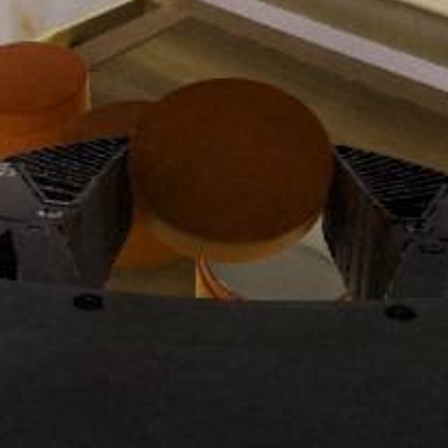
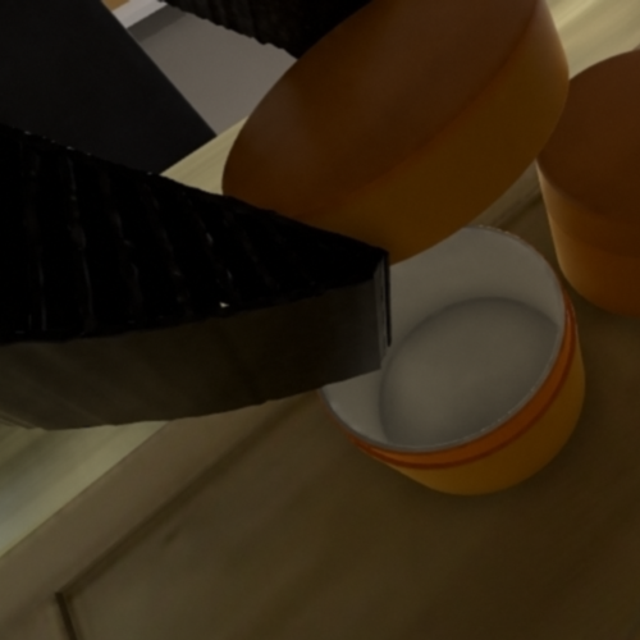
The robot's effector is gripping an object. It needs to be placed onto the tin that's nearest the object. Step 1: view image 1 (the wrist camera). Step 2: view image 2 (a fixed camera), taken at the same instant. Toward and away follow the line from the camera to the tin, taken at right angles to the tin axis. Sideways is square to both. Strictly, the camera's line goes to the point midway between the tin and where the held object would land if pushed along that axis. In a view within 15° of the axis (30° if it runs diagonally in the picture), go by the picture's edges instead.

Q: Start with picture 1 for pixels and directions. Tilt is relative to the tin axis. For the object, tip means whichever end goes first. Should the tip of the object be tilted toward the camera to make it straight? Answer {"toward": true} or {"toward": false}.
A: {"toward": true}

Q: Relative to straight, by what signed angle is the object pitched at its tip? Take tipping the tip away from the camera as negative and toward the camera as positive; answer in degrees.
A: -15°

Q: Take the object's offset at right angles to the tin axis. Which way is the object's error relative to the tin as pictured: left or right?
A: Left

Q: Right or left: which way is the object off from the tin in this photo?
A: It's off to the left.

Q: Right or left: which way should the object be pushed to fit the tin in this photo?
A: It should be pushed to the right.
